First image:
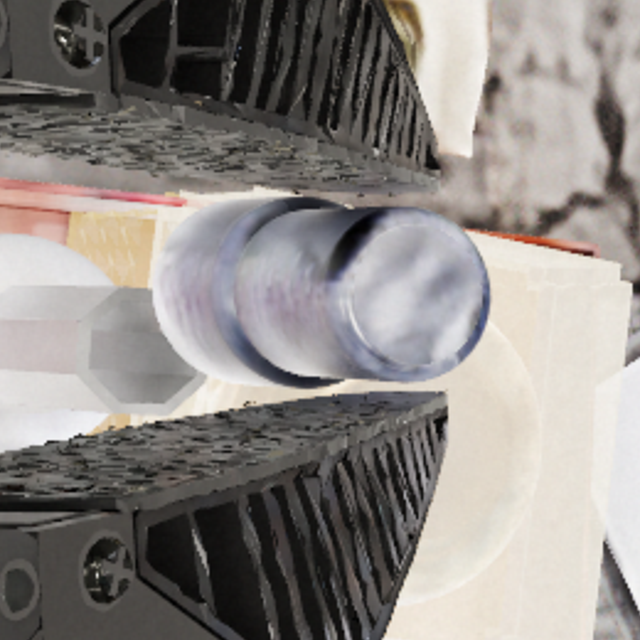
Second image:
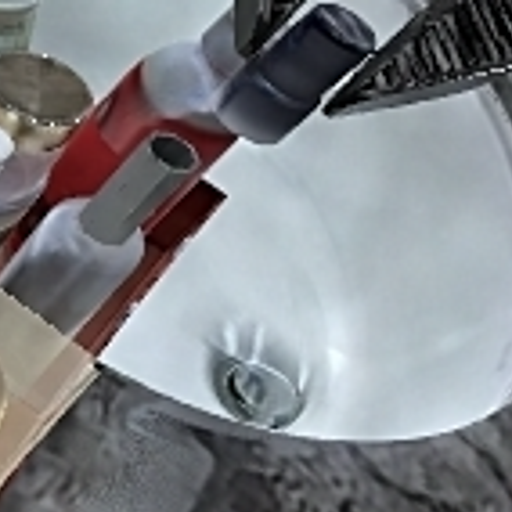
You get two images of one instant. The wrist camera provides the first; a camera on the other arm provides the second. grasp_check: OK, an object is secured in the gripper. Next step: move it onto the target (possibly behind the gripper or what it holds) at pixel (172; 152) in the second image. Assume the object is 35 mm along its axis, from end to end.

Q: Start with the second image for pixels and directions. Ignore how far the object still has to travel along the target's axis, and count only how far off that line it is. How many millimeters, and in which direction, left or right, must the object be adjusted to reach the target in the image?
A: 7.3 mm, left
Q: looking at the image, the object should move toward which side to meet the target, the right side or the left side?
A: the left side
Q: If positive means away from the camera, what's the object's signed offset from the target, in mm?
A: -1.3 mm
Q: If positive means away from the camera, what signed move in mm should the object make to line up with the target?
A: +1.3 mm
